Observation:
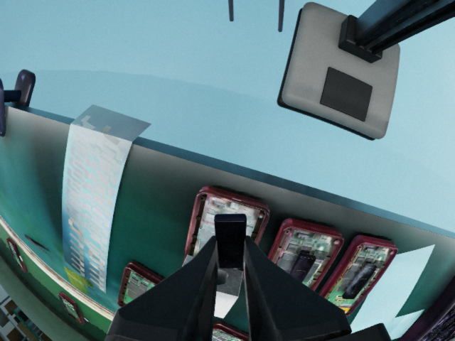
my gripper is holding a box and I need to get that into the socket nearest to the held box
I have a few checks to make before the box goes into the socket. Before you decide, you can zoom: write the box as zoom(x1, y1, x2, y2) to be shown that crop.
zoom(180, 190, 290, 300)
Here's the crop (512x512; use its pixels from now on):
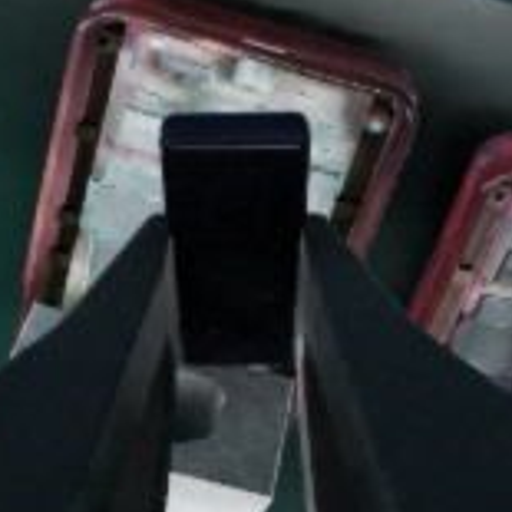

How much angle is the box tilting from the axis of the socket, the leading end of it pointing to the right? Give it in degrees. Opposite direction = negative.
12

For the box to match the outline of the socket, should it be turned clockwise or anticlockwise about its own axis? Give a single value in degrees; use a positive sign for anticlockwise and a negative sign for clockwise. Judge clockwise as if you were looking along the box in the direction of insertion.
-12

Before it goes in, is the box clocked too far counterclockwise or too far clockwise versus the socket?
counterclockwise

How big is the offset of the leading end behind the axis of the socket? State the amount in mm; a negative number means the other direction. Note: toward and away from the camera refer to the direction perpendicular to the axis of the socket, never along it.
10.4

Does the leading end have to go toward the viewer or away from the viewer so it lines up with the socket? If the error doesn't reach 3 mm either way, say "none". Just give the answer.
Toward

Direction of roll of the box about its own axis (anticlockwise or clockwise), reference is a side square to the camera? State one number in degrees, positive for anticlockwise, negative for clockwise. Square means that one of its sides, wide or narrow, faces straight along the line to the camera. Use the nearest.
0

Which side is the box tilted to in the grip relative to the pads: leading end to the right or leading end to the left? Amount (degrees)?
0 degrees

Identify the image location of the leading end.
(237, 354)

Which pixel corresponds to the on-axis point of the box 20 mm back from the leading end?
(236, 271)

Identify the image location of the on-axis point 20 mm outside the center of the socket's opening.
(166, 318)

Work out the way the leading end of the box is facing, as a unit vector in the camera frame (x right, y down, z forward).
[0.02, 0.85, 0.52]

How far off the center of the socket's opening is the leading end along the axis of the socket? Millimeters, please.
2.0 mm

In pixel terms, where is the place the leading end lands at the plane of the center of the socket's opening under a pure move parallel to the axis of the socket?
(234, 361)
